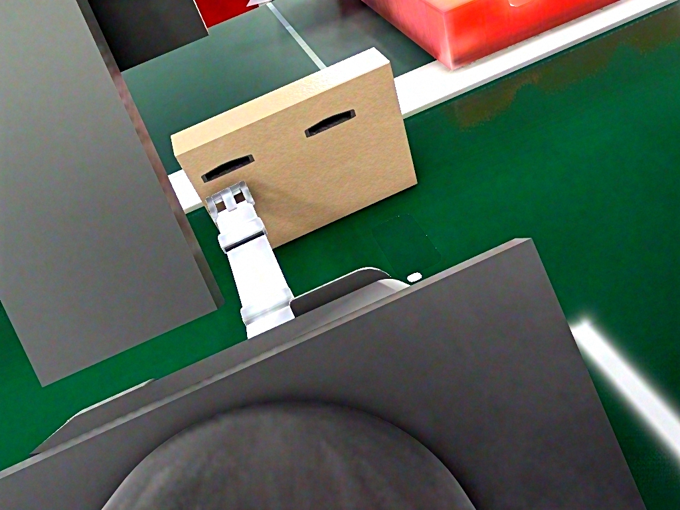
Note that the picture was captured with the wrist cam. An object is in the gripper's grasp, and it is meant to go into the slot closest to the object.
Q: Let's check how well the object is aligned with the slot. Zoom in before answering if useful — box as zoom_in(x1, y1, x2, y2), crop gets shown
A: zoom_in(130, 110, 340, 320)
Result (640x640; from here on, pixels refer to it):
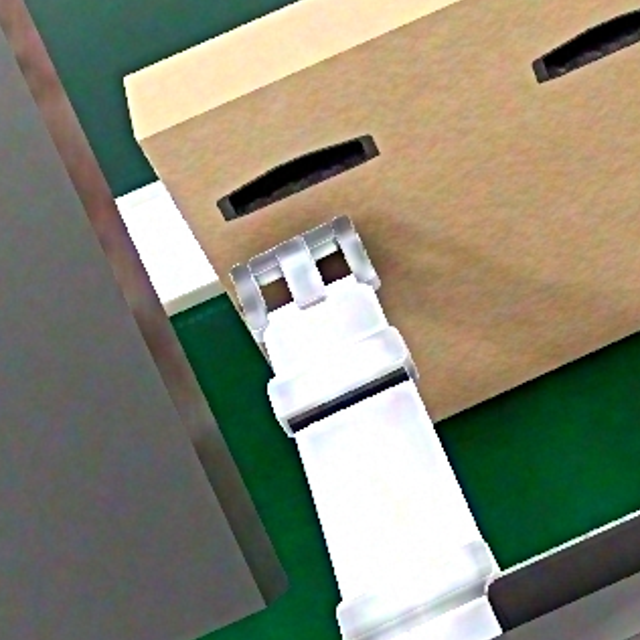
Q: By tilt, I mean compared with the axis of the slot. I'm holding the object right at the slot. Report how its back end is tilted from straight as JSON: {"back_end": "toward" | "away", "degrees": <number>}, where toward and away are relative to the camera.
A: {"back_end": "away", "degrees": 4}
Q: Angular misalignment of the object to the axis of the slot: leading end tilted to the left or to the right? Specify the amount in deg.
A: left, 1°
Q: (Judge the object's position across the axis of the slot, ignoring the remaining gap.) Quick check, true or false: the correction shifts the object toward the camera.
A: True
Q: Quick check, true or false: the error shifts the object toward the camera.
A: False
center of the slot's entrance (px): (296,175)
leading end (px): (290,242)
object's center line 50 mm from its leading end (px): (359,448)
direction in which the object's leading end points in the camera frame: [-0.33, -0.64, 0.69]
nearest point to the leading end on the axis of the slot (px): (300,185)
